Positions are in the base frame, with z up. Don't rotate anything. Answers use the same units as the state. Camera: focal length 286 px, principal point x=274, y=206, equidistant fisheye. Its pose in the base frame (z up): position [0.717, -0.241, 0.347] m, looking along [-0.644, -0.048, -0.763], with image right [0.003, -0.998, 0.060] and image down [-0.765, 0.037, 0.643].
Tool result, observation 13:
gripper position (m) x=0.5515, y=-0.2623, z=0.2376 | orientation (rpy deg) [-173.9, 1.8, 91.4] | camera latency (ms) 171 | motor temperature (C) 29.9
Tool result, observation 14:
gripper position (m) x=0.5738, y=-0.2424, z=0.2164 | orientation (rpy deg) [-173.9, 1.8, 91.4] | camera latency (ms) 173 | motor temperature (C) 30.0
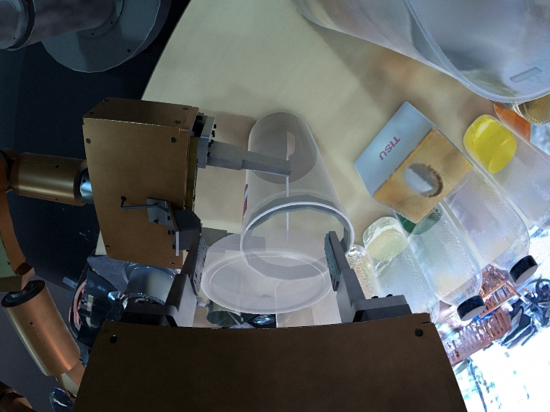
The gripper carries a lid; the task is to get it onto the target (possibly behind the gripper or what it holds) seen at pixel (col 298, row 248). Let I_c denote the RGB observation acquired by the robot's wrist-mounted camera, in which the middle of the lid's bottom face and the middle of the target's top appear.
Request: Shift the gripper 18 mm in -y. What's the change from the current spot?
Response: x=0.0000, y=-0.0180, z=0.0000
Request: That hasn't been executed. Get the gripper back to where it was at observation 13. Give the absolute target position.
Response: x=0.5515, y=-0.2623, z=0.2376
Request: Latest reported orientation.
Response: [-173.9, 1.8, 91.4]
